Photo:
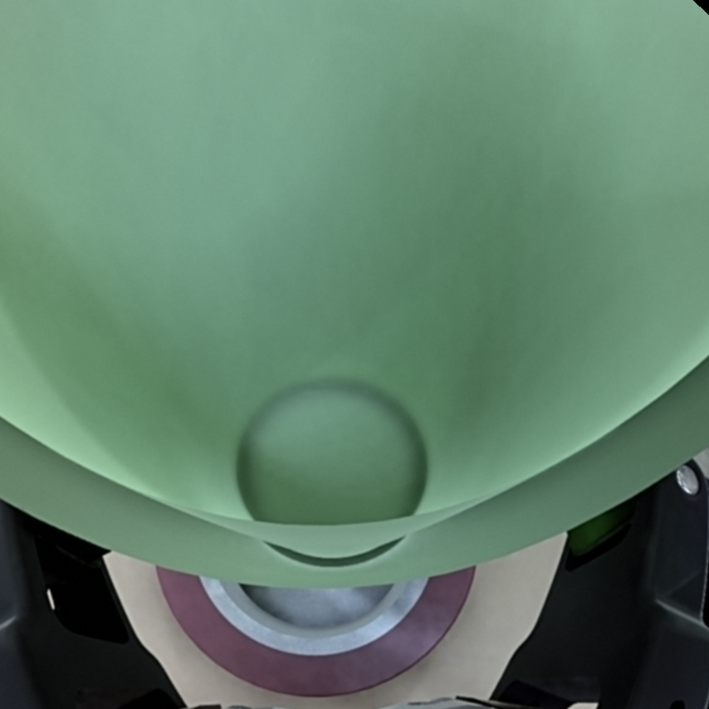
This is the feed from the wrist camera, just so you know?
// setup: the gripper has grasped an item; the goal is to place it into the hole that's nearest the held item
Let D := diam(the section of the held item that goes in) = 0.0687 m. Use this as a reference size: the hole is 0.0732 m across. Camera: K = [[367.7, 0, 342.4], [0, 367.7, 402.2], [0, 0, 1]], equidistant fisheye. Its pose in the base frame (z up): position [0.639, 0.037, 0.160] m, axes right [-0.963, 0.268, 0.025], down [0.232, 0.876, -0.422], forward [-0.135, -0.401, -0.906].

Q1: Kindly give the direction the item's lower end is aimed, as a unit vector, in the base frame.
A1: [0.01, 0.07, -1.00]
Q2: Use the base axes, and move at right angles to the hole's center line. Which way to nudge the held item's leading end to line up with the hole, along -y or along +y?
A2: +y
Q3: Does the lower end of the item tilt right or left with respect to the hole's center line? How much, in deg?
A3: Right, 0.5°
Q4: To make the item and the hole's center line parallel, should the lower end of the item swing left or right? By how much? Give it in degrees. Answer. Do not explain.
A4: Left, 0.5°
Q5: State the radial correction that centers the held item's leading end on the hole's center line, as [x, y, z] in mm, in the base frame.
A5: [11.9, 18.5, 0.0]
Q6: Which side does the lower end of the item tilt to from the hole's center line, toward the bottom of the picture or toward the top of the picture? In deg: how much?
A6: Down, 4.1°
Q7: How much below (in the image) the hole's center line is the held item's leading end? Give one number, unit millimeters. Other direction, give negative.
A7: -21.0
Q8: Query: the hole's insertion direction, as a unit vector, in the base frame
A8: [0.00, 0.00, -1.00]
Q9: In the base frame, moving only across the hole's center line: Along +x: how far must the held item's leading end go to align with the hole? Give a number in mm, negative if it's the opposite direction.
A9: 11.9
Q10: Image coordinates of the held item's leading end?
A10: (331, 468)
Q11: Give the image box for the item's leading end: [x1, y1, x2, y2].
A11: [235, 384, 427, 566]
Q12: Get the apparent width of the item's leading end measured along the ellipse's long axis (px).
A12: 192 px
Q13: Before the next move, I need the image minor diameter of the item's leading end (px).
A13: 181 px
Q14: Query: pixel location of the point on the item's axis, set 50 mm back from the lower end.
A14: (329, 390)
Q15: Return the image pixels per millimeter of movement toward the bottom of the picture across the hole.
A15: 2.9
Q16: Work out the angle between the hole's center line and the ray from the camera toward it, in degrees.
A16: 5.7°
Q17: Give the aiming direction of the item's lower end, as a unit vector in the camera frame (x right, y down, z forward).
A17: [-0.02, 0.49, 0.87]
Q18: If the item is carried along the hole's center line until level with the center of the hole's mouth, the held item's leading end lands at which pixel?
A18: (331, 473)
